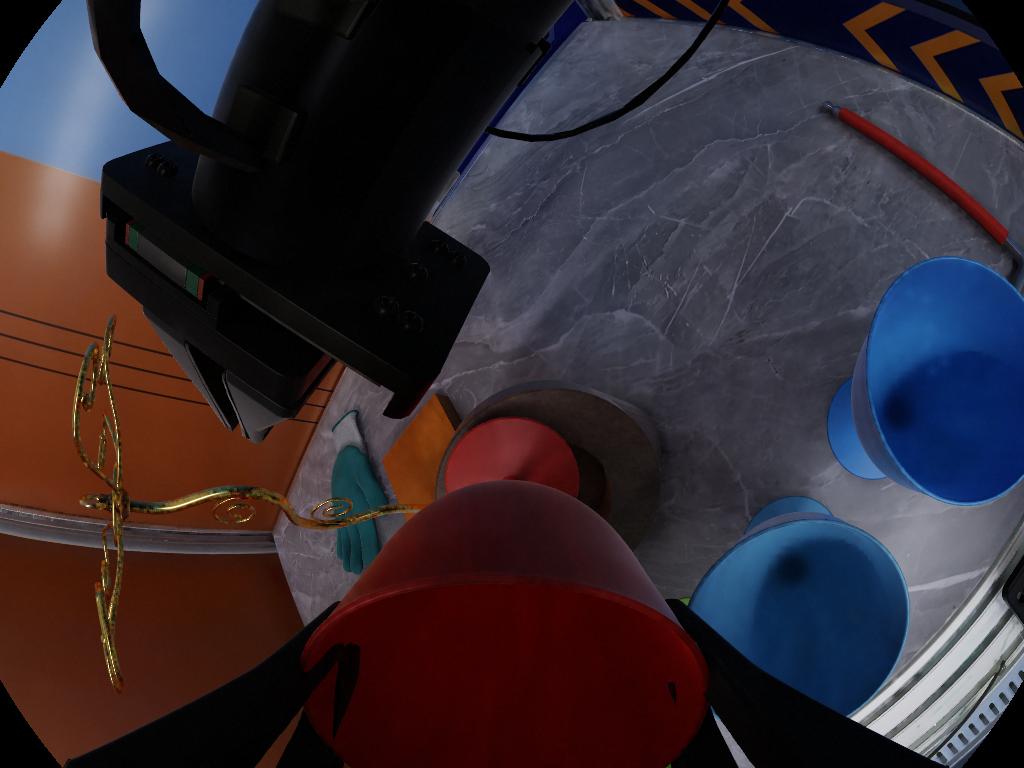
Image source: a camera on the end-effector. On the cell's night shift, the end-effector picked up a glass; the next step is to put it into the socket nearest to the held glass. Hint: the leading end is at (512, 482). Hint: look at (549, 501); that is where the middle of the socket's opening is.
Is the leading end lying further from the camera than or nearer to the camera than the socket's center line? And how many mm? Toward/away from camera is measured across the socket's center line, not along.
22 mm nearer
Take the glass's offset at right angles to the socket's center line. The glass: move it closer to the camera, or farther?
Farther
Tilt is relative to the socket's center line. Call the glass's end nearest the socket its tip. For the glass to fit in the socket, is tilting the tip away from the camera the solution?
No
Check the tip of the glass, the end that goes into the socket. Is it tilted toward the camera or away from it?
Away from it
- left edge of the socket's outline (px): (486, 507)
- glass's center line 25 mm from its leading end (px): (511, 498)
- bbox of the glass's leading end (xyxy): [445, 417, 578, 541]
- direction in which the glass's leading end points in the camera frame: [0.01, -0.08, 1.00]
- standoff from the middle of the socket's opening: 15 mm
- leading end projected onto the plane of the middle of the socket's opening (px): (512, 472)
